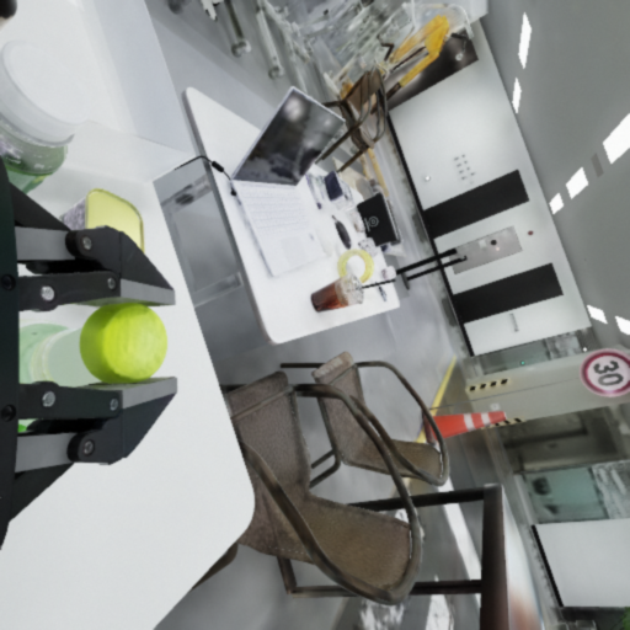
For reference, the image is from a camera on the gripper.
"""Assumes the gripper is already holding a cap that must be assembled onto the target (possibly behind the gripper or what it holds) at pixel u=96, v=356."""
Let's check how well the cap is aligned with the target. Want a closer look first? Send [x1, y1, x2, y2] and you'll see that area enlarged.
[50, 280, 190, 420]
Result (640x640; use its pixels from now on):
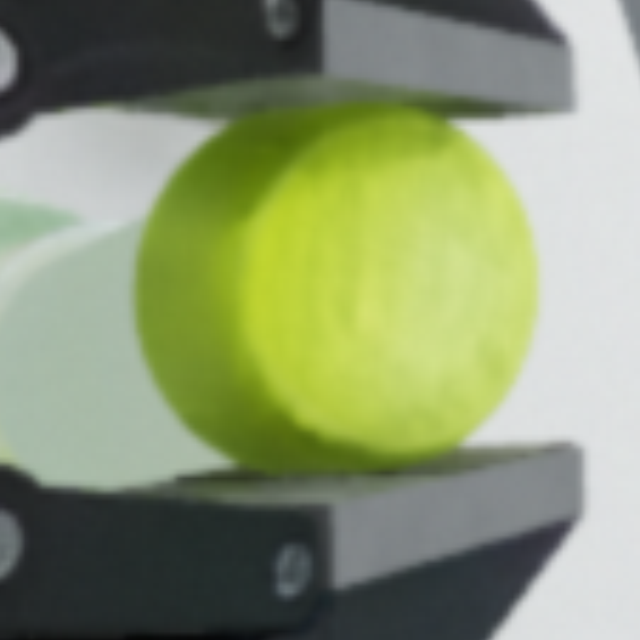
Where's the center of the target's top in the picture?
(211, 351)
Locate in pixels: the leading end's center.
(310, 290)
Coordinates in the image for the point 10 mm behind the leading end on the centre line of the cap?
(394, 284)
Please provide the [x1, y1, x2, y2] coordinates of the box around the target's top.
[55, 210, 345, 499]
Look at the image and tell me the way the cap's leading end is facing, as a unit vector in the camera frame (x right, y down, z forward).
[-0.90, 0.08, 0.42]
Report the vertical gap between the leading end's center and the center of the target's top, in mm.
14
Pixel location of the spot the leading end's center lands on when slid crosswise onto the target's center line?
(312, 309)
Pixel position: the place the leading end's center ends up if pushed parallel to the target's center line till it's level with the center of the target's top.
(210, 333)
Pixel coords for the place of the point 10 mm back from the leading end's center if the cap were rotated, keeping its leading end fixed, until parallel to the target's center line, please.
(388, 256)
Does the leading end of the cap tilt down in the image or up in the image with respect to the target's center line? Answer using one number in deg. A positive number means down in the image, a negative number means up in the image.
-13
